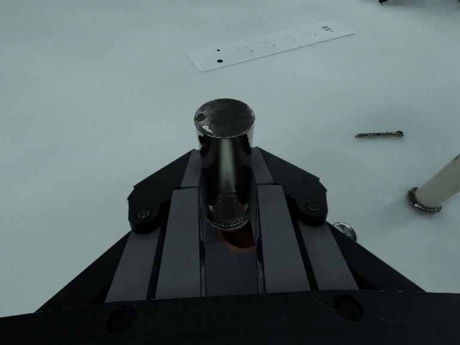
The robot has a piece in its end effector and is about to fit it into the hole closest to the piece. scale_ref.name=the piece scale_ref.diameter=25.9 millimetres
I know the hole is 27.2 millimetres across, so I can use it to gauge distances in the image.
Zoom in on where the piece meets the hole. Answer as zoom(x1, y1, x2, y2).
zoom(160, 70, 360, 270)
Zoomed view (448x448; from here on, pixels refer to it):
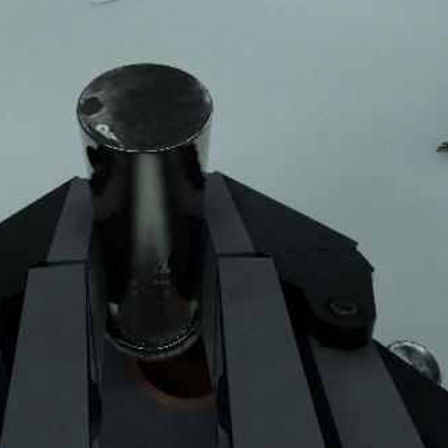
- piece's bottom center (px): (152, 313)
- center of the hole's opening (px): (186, 347)
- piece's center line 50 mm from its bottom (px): (147, 172)
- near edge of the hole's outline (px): (186, 398)
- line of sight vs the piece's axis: 27°
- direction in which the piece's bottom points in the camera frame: [0.01, 0.60, 0.80]
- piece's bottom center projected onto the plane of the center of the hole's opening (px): (153, 339)
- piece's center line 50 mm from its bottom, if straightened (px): (148, 171)

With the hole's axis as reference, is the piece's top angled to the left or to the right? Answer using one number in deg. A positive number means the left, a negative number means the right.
0

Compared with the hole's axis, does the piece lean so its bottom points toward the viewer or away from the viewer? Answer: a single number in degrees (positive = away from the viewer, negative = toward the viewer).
0

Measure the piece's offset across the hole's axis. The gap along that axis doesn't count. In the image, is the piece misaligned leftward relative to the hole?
Yes

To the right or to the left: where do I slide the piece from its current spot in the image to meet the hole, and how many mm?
To the right, 8.9 mm

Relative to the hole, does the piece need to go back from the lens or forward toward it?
Forward toward the lens, 1.9 mm.

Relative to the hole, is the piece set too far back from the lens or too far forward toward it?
Too far back from the lens, 1.9 mm.
